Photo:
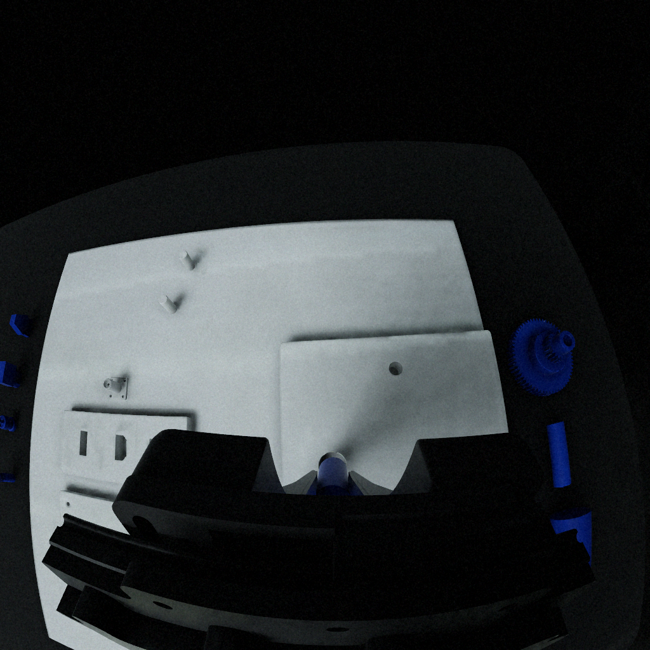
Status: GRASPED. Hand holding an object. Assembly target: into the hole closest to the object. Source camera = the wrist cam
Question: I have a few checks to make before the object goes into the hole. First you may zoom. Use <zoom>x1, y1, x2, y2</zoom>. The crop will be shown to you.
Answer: <zoom>290, 420, 390, 520</zoom>
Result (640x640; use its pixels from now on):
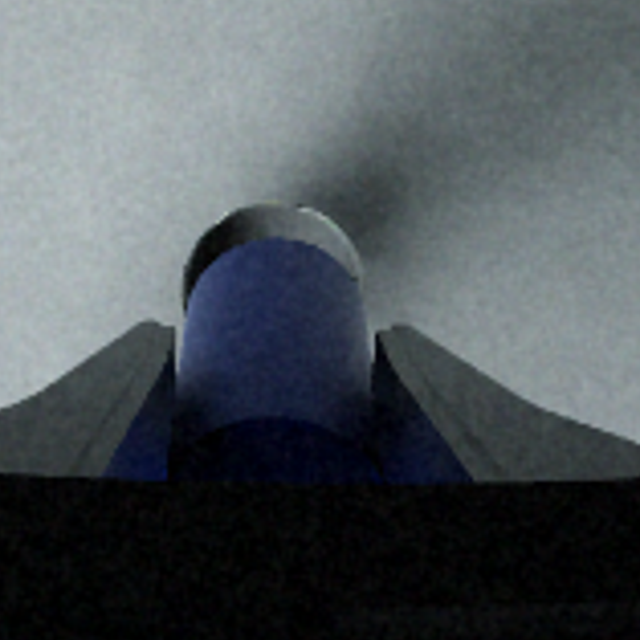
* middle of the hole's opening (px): [273, 290]
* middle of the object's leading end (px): [276, 320]
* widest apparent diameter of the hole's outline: 182 px
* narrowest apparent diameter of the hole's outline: 173 px
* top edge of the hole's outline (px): [273, 202]
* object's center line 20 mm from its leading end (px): [275, 391]
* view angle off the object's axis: 17 deg
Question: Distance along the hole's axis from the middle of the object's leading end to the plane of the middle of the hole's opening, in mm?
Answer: Can't tell exactly when looking along the axis: about 0 to 22 mm. A look from the side would help.
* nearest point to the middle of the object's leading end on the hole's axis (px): [275, 294]
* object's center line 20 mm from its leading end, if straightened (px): [279, 330]
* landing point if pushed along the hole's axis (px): [274, 315]
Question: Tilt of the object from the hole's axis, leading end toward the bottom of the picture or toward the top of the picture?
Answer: up
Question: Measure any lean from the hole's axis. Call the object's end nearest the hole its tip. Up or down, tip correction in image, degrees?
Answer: Down 15°
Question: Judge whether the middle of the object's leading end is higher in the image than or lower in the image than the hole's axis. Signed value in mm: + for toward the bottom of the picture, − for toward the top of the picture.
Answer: 2.3
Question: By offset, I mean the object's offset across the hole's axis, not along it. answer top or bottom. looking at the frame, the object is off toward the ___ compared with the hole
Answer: bottom
